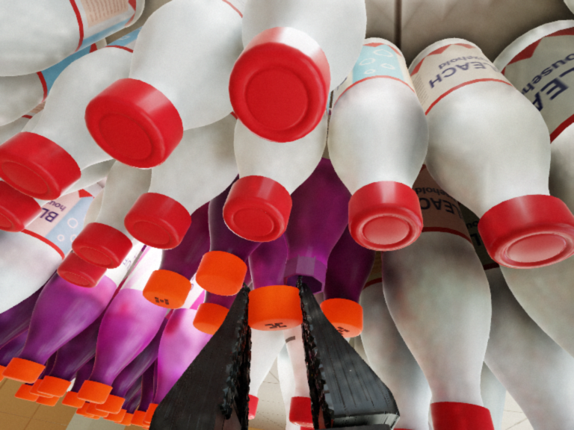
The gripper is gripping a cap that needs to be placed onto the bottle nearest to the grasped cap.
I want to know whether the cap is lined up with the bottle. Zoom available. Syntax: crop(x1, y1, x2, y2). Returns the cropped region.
crop(200, 220, 360, 380)
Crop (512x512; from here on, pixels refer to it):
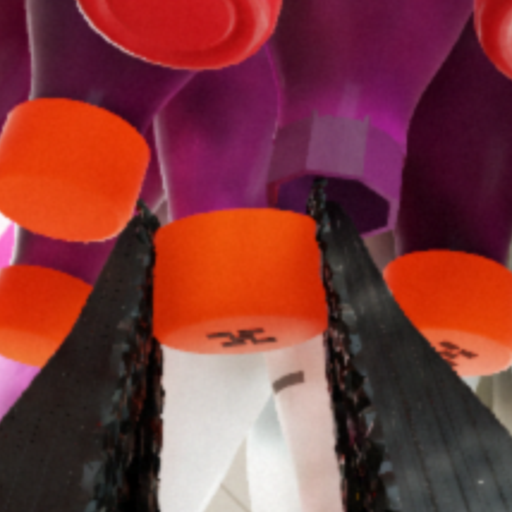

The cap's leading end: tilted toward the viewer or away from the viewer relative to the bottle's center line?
Toward

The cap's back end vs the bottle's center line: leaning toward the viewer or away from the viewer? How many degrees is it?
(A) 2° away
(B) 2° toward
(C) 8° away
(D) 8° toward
C

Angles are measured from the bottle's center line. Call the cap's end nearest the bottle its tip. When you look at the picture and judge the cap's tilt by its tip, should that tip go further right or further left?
The tip should go further right.

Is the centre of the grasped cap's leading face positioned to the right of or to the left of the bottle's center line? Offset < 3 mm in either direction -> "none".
Left

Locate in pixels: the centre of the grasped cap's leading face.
(237, 239)

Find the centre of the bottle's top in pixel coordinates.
(331, 206)

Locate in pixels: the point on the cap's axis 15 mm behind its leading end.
(242, 331)

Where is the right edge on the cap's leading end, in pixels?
(324, 235)

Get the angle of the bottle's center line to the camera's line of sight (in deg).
61°

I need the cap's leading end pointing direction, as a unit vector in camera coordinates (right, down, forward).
[-0.07, -0.83, 0.56]

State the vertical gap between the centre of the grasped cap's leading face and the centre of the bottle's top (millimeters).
9 mm

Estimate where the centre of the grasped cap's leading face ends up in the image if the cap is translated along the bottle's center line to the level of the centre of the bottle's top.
(246, 194)

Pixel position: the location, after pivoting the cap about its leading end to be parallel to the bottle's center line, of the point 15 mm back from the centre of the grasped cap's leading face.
(220, 326)

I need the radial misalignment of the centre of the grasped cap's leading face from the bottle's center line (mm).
15 mm
